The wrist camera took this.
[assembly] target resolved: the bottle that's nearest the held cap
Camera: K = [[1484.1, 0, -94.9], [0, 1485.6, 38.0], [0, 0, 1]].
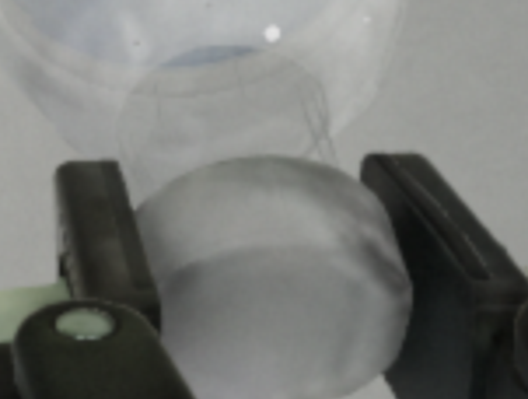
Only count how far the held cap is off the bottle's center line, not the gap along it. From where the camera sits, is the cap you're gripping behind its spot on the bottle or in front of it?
Behind
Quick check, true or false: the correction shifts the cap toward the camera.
True
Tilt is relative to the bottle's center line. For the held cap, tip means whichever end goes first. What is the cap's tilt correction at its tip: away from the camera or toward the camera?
The tip needs 7° away from the camera.
